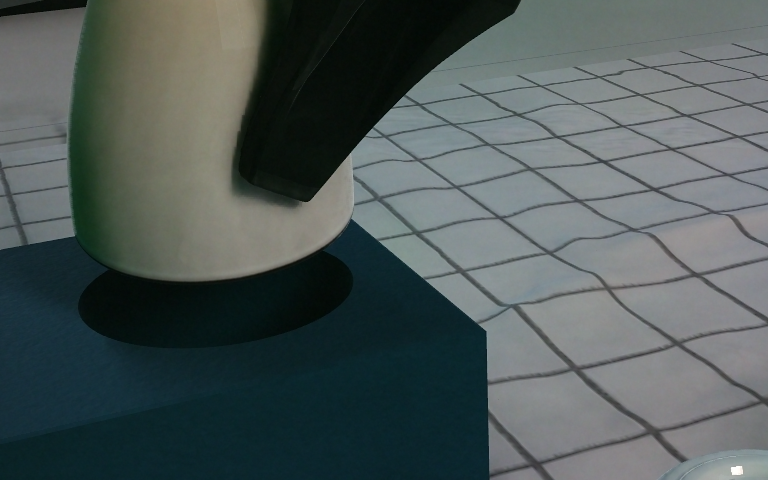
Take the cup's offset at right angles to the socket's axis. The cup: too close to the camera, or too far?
Too close
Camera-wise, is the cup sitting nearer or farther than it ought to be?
nearer
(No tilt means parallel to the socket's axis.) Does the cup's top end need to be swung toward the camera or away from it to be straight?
The top end needs to be swung away from the camera.
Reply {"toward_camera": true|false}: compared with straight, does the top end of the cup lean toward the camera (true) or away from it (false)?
{"toward_camera": true}
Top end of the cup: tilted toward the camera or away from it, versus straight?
Toward
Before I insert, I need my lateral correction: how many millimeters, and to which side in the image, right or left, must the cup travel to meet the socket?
2 mm, left
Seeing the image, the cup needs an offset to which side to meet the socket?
The left
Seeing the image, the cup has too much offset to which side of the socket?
The right
